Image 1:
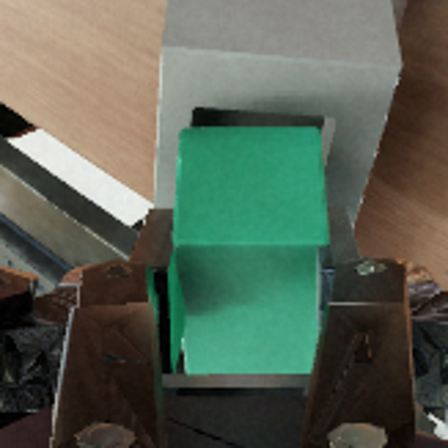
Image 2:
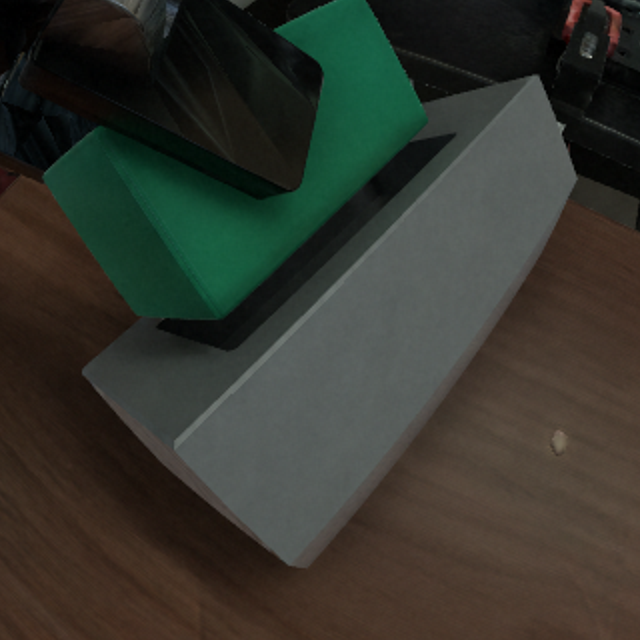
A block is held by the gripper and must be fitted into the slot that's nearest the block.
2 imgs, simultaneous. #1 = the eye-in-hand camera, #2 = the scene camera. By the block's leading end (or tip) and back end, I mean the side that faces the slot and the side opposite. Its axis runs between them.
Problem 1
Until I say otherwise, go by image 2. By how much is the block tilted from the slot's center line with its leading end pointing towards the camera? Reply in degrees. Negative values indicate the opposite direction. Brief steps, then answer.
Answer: If it were straight, the block would be seen about 74° from end-on
It's seen about 75° from end-on
Its back end leans 75 - 74 = 1° away from the camera, so its leading end points towards the camera
Answer: 1
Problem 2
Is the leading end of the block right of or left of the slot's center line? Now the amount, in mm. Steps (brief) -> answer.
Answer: Leading end at (294, 212), slot at (312, 226)
Gap along the axis ≈ 4.2 mm
Pushed straight in, it lands at (305, 231)
Its miss has a component of 8.6 px left
Scale that way ≈ 5.62 px/mm
Offset = 8.6 / 5.62 = 1.5 mm
Answer: left, 1.5 mm
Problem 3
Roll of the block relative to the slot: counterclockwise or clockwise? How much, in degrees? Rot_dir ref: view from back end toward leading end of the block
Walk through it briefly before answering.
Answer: Across its leading end, its midline runs from (173, 321) to (379, 136)
Matched to the slot, that would run from (164, 320) to (390, 133)
So it's rolled about 6° counterclockwise
Answer: counterclockwise, 6°
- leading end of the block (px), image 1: (249, 215)
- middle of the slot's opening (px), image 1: (248, 205)
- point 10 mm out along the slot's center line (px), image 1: (248, 241)
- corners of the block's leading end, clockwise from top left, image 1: (178, 124), (321, 124), (306, 286), (192, 286)
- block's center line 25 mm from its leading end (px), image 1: (249, 311)
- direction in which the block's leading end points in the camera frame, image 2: [0.48, 0.82, 0.31]
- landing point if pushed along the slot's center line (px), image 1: (249, 200)
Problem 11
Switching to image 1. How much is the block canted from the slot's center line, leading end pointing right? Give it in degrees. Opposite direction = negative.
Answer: -1
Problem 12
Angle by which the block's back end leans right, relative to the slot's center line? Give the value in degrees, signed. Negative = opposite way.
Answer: 1
